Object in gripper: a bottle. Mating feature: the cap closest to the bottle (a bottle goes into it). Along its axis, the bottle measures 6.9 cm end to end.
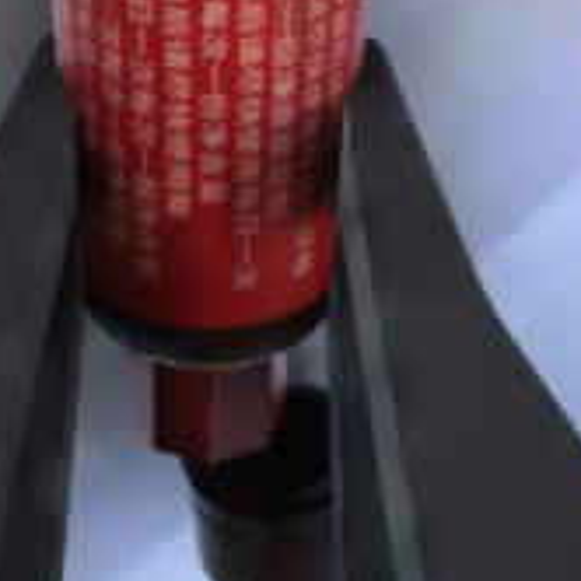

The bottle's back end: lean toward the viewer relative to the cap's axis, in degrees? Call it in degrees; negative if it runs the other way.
0
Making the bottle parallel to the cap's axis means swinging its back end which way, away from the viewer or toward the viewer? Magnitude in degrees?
0 degrees
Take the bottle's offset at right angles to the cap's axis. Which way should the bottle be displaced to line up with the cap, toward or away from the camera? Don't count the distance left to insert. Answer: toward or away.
away
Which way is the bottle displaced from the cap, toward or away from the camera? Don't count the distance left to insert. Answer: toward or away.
toward
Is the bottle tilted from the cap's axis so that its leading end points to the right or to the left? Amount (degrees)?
Left, 7 degrees
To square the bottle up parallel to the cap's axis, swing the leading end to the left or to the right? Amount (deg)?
Right, 7 degrees
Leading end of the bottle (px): (206, 410)
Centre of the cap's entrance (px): (276, 440)
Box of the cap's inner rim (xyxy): [203, 390, 349, 492]
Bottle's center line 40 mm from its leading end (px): (209, 47)
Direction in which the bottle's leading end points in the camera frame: [0.01, 0.79, 0.62]
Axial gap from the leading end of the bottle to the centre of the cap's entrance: 6.3 mm
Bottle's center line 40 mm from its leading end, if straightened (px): (152, 53)
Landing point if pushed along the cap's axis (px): (213, 456)
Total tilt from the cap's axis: 7 degrees
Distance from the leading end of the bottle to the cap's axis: 6.7 mm
